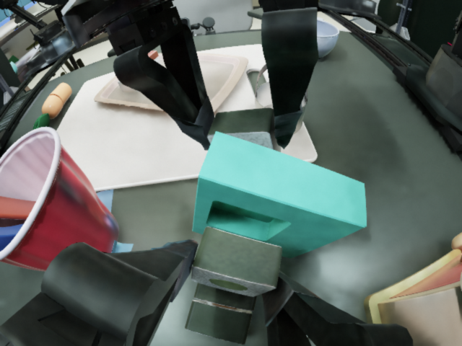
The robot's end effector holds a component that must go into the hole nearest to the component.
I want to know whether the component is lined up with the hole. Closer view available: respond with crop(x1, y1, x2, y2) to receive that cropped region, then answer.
crop(180, 160, 330, 310)
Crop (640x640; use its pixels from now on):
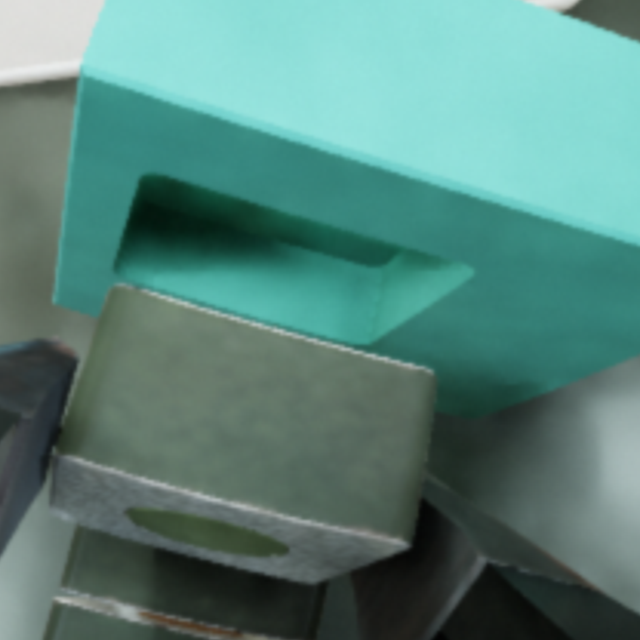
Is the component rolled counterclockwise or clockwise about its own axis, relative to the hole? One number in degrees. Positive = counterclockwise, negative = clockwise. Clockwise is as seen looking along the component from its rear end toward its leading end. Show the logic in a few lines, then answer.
Across its leading end, its midline runs from [101, 329] to [387, 408]
Matched to the hole, that would run from [102, 326] to [385, 410]
So it's rolled about 2° counterclockwise
=> 2
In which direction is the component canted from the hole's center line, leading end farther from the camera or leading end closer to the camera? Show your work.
If it were straight, the component would be seen about 76° from end-on
It's seen about 69° from end-on
Its rear end leans 76 - 69 = 7° closer to the camera, so its leading end points farther from the camera
=> Farther
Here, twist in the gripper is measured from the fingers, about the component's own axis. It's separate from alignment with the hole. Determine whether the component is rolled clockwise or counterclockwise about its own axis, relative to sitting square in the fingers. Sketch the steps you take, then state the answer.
Across its leading end, its midline runs from [101, 329] to [387, 408]
Square in the fingers, that would run from [103, 324] to [382, 411]
So it's rolled about 5° counterclockwise
=> Counterclockwise
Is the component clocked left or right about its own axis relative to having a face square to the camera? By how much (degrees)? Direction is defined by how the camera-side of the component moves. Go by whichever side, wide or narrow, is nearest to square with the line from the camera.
Right, 7°
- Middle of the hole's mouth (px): [273, 274]
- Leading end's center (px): [246, 371]
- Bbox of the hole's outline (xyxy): [110, 167, 482, 347]
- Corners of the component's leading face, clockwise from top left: [114, 267], [444, 359], [343, 444], [92, 374]
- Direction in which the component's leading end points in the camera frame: [0.23, -0.74, 0.63]
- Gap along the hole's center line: 13.3 mm
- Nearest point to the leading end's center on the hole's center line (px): [249, 372]
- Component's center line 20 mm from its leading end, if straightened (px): [206, 528]
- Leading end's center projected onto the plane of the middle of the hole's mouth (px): [270, 274]
